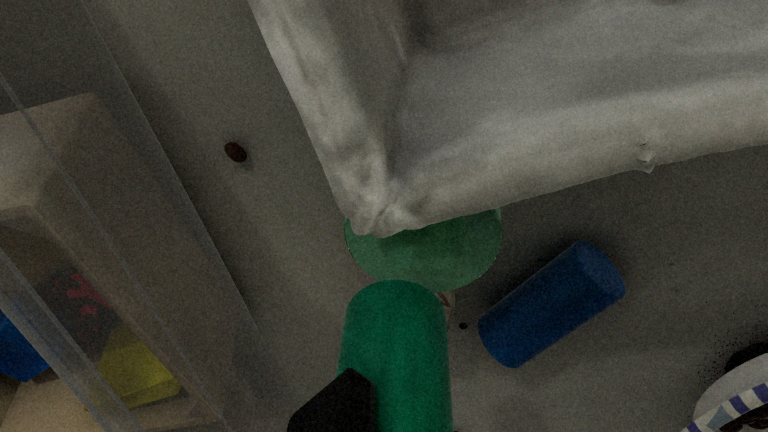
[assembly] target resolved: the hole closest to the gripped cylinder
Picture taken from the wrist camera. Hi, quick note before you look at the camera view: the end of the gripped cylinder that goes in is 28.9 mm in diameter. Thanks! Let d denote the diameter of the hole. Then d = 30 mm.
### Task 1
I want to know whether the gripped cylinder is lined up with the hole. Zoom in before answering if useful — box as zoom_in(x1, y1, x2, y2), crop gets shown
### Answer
zoom_in(210, 82, 560, 432)
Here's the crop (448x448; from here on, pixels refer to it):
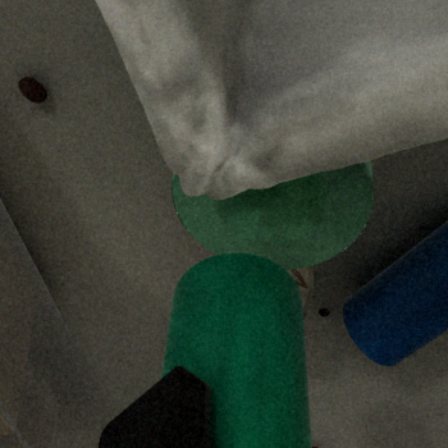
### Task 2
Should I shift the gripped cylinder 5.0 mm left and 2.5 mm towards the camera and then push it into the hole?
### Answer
No. That move goes the wrong way. Tilt the gripped cylinder's tail end 4° left and 7° away from the camera, pivoting on its leading end. Move the gripped cylinder 5.0 mm right and 2.5 mm towards the camera. Then slide it straight in.
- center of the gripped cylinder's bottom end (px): (237,303)
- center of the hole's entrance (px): (270,199)
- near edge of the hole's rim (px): (276,152)
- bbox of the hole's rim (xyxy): [212, 152, 330, 242]
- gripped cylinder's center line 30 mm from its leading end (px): (233,407)
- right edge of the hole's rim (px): (329,206)
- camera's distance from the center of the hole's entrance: 20.1 cm
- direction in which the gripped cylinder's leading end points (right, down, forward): [0.04, -0.51, 0.86]
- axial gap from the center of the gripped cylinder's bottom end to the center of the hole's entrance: 34.4 mm
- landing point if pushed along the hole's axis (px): (250,204)
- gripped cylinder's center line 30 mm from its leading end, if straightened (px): (222,418)
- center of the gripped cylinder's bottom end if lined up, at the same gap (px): (260,298)
